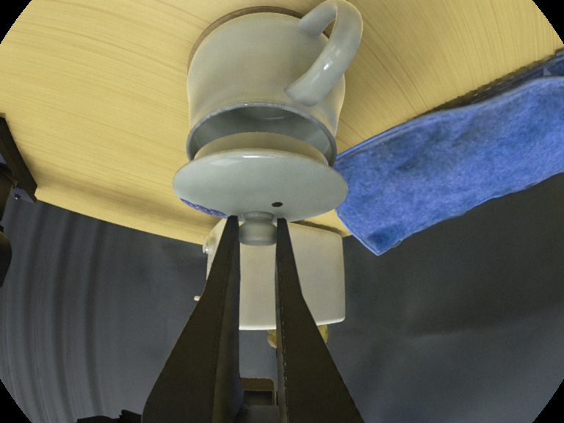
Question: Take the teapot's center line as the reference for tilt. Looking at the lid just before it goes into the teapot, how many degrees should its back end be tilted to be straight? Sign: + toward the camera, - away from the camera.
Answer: +5°
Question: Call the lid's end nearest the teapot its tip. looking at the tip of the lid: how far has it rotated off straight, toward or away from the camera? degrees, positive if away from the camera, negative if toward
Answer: -5°
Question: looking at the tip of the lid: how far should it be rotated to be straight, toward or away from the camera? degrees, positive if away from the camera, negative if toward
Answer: +5°
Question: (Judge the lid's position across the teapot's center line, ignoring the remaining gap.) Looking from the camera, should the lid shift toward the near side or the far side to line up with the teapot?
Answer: Far side
